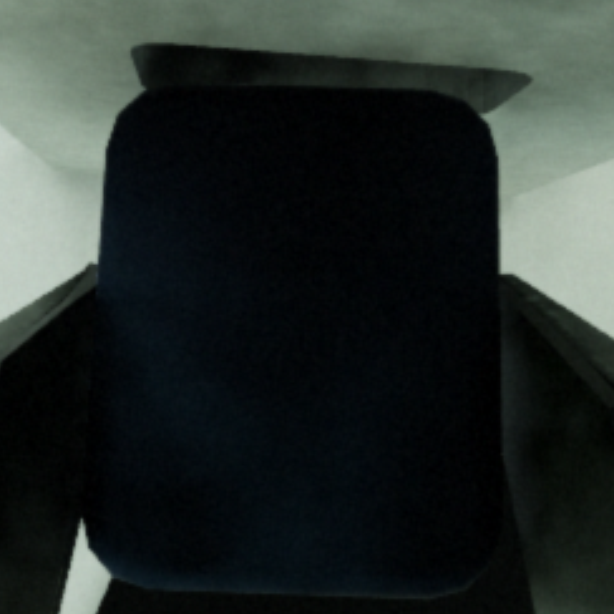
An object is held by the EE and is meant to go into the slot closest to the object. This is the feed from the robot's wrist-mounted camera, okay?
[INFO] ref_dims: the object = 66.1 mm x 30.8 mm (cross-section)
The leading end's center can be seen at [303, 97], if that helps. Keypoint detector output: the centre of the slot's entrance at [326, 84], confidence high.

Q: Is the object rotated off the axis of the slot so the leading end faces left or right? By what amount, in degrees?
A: 1 degree left

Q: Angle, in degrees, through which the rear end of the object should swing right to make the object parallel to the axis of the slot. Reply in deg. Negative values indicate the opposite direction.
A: -1

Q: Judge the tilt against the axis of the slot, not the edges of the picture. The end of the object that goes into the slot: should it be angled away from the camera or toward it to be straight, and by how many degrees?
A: Away from the camera, 3°

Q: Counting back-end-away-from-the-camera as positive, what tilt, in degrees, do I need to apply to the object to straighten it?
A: -3 degrees

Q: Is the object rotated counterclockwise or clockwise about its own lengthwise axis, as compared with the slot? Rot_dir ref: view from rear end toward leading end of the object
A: Counterclockwise

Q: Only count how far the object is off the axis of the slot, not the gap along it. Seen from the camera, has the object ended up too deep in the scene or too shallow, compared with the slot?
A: Too deep

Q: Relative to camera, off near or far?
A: Far

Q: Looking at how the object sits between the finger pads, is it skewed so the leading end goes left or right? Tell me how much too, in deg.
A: 1 degree right

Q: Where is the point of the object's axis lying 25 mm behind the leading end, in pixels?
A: [299, 235]

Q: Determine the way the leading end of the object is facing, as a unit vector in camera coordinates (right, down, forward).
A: [0.03, -0.99, 0.17]

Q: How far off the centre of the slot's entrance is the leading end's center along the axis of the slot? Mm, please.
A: 1.6 mm

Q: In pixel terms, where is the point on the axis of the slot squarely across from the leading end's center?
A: [326, 92]

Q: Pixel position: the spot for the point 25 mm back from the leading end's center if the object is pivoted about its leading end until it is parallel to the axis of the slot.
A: [296, 235]

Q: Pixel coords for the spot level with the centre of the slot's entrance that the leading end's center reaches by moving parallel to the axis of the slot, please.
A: [304, 88]
